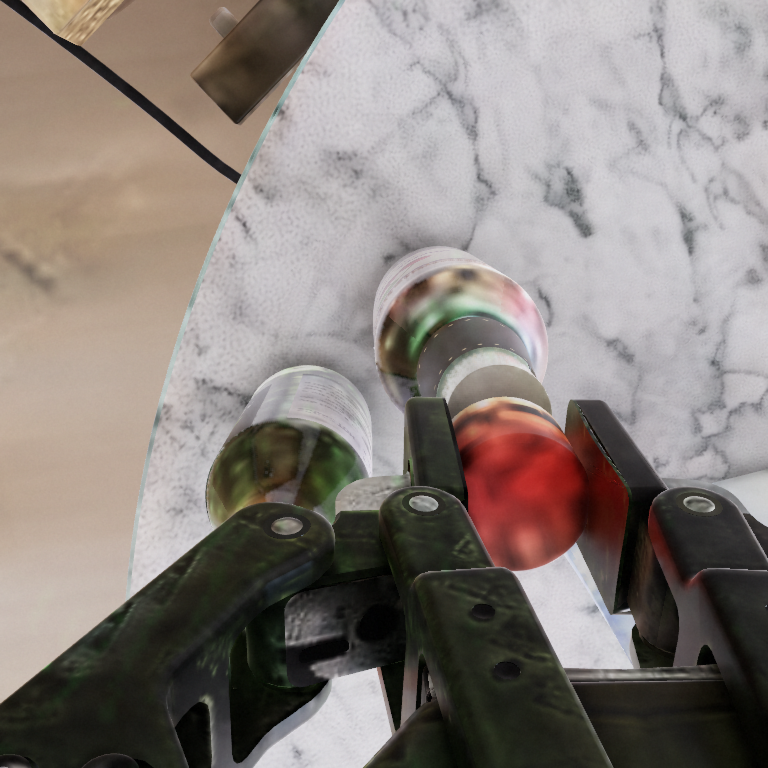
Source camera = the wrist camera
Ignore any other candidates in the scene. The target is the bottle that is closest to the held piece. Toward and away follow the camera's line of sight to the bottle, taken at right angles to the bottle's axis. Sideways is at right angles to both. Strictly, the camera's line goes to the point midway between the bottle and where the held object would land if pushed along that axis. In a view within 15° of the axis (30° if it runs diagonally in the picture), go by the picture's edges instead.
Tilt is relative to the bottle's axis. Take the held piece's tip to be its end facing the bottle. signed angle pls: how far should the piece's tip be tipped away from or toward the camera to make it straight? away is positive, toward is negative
+4°

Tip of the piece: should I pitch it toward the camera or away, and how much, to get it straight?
Away, 4°

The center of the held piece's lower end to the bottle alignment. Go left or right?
Right

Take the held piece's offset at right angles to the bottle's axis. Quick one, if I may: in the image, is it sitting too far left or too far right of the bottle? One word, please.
left

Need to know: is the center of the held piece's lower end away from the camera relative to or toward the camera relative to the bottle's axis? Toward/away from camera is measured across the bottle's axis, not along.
Away
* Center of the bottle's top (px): (499, 417)
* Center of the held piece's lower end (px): (501, 460)
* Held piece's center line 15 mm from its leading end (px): (515, 491)
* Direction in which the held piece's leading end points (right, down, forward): [-0.04, -0.27, 0.96]
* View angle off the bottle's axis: 16°
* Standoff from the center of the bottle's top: 13.2 mm
